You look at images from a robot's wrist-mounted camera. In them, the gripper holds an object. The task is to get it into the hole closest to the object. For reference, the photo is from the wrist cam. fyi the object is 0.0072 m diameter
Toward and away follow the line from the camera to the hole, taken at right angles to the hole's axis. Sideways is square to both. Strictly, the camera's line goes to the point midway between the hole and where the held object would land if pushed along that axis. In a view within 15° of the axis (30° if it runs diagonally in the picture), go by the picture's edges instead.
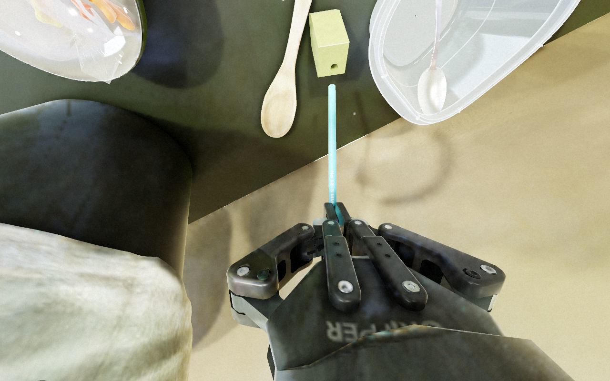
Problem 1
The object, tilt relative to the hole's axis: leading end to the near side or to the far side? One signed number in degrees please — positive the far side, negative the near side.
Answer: -10
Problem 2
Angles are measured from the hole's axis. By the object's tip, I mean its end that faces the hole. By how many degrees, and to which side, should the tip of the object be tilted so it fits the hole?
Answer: 12° to the left
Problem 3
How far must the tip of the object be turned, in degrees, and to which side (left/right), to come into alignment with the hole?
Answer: 12 degrees, left
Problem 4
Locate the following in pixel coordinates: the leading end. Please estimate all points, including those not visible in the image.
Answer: (331, 86)
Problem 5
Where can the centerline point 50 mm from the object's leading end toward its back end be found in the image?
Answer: (332, 133)
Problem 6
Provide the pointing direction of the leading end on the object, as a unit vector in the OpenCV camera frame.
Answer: [0.01, -0.99, 0.11]
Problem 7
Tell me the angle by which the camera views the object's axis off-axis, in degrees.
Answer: 54 degrees
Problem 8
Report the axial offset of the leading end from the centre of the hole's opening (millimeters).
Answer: 24.2 mm
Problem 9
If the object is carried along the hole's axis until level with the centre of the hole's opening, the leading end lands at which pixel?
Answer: (327, 68)
